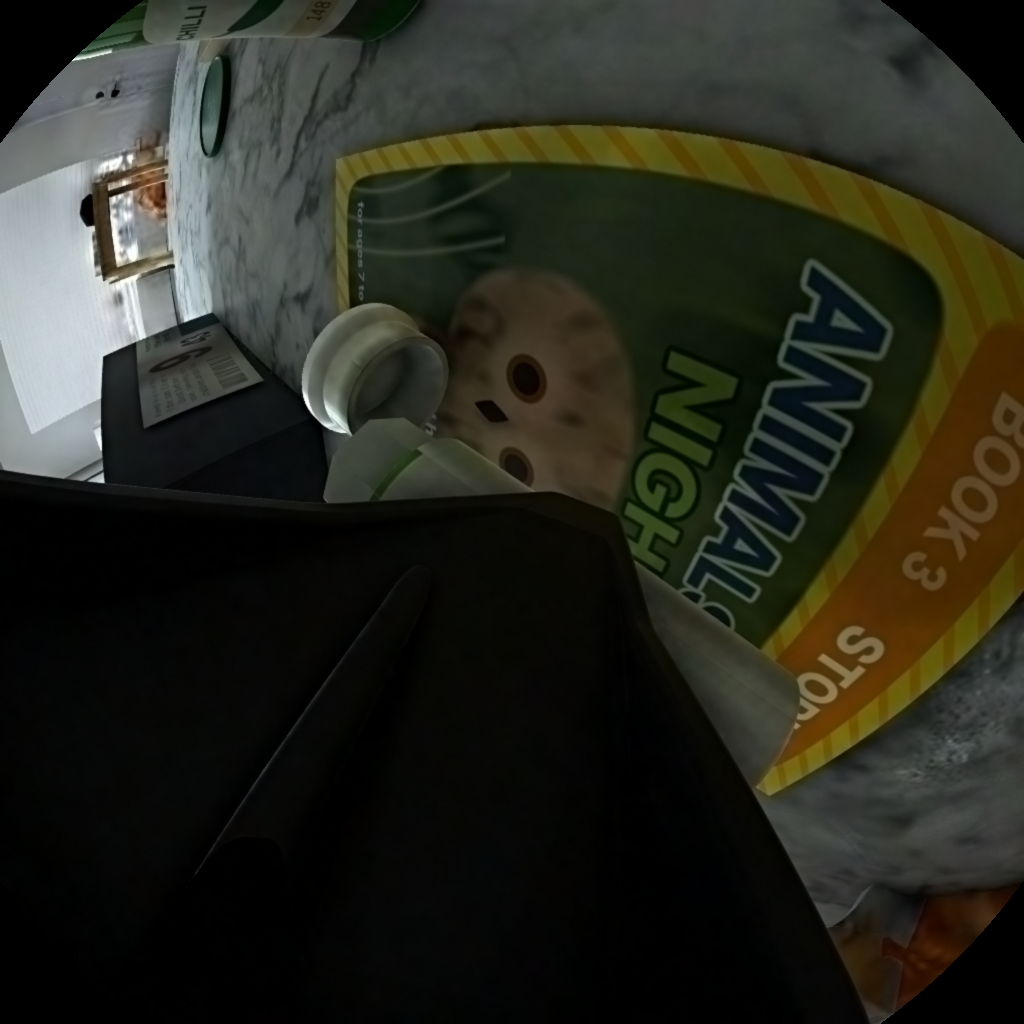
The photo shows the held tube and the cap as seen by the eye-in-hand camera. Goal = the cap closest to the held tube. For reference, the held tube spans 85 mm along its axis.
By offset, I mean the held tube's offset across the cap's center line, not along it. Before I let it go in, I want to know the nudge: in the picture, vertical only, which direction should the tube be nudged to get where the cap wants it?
Up
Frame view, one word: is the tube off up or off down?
down
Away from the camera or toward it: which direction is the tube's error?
Toward the camera.
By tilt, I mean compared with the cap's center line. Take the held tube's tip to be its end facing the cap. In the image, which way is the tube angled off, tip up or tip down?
Tip down
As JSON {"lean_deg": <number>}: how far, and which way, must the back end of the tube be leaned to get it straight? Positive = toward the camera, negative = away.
{"lean_deg": 2}
